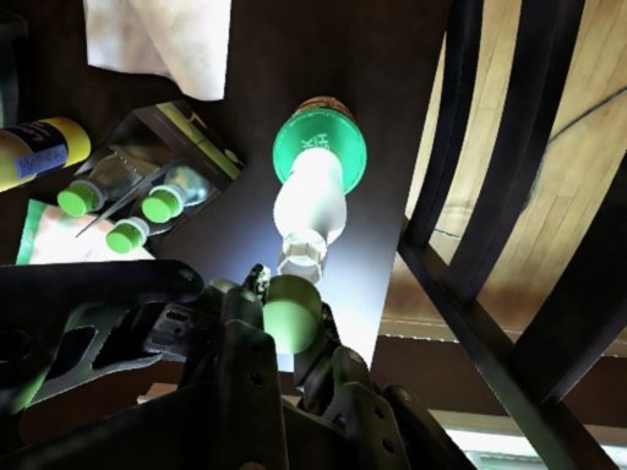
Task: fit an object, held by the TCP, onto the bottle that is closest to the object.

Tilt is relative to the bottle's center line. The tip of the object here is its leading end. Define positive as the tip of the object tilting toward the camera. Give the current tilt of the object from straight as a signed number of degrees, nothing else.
-4
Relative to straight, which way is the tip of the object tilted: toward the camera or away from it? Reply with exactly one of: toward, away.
away
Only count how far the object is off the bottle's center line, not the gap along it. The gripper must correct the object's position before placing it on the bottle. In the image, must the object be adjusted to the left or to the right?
To the right
